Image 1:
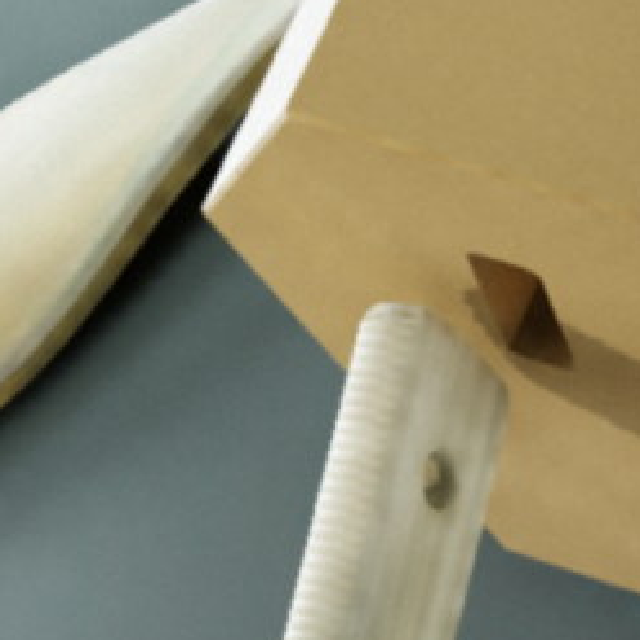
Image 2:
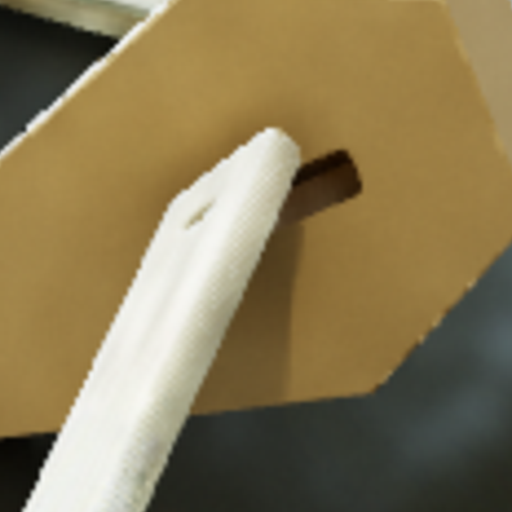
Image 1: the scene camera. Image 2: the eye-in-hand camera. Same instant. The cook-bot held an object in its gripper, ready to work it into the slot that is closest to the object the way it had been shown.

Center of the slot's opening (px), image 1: [523, 313]
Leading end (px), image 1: [445, 336]
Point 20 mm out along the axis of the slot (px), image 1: [449, 479]
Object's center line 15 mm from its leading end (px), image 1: [410, 465]
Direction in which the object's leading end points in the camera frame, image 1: [0.23, -0.90, 0.38]
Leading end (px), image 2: [237, 174]
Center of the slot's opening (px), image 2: [284, 200]
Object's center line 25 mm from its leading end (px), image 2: [195, 257]
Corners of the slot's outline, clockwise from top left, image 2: [206, 209], [346, 145], [366, 191], [226, 251]
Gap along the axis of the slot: 4 mm
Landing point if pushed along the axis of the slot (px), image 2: [244, 165]
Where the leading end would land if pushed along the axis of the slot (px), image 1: [458, 306]

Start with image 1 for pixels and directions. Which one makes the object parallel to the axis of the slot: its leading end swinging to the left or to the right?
Right

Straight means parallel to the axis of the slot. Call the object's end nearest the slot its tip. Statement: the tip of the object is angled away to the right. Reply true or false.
false

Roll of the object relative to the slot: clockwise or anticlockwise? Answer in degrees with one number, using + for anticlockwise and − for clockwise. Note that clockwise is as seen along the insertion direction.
13

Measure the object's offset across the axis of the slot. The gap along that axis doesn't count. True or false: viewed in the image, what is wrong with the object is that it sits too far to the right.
False

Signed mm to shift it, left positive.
-7 mm

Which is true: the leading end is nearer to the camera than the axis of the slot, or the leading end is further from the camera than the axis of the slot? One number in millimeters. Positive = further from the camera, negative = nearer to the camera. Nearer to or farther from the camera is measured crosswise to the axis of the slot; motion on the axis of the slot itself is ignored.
6

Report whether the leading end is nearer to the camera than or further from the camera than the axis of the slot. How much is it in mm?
Further, 6 mm

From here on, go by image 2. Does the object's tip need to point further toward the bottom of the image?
Yes
